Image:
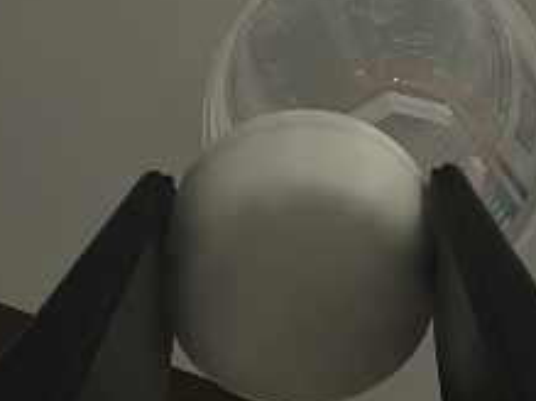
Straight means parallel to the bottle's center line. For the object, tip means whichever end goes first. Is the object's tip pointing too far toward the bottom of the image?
No
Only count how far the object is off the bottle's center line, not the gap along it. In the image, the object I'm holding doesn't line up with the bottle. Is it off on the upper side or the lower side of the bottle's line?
upper
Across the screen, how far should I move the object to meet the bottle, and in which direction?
13.8 mm to the right
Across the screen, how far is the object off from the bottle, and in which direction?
13.8 mm to the left
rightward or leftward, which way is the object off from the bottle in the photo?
leftward
